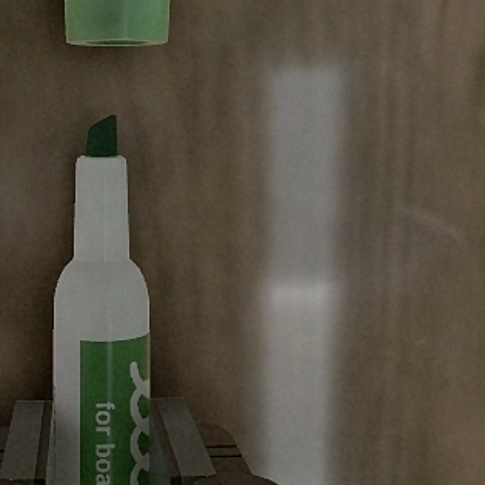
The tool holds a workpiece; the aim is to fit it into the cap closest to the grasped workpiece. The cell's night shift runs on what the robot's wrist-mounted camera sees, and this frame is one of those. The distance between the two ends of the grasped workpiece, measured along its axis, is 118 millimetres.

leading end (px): (106, 114)
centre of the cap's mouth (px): (116, 42)
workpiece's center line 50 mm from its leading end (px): (106, 413)
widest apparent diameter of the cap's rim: 62 px
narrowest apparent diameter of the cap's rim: 4 px
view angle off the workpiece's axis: 89.9 degrees
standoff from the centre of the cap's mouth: 10.7 mm
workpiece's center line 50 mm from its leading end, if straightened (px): (105, 413)
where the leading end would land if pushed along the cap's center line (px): (106, 42)
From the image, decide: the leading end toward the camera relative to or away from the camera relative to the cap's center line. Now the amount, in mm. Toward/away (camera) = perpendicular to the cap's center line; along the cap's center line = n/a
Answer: Can't tell exactly from this view: somewhere between 8.0 mm toward and 6.0 mm away. I'd look again from closer, or from another side.
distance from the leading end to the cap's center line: 1.6 mm
